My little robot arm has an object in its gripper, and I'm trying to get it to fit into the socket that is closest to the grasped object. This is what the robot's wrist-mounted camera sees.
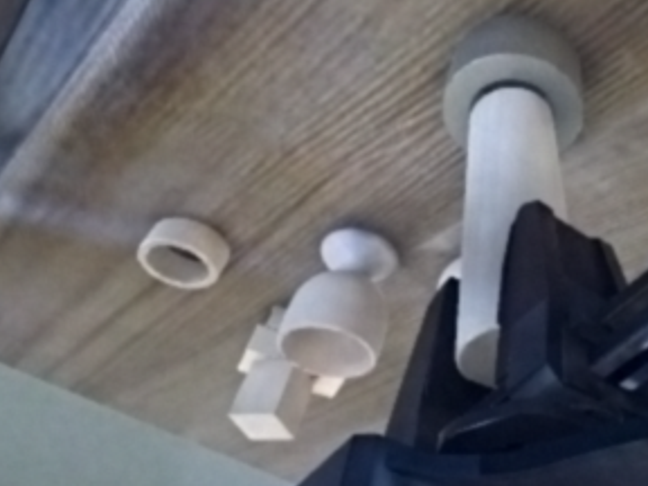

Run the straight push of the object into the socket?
No. Tilt the object's back end 5 deg left and 3 deg away from the camera, pivoting on its leading end. Then guide it straight in.
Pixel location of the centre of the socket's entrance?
(511,115)
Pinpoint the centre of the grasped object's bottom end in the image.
(511,122)
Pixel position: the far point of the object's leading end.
(508,153)
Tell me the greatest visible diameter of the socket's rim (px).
86
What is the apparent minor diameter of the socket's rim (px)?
68
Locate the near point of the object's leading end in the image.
(514,87)
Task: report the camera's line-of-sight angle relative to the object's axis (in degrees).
36
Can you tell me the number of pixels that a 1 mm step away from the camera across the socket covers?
2.1
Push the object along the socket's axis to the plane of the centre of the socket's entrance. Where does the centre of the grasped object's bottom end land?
(511,115)
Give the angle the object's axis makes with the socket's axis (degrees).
5
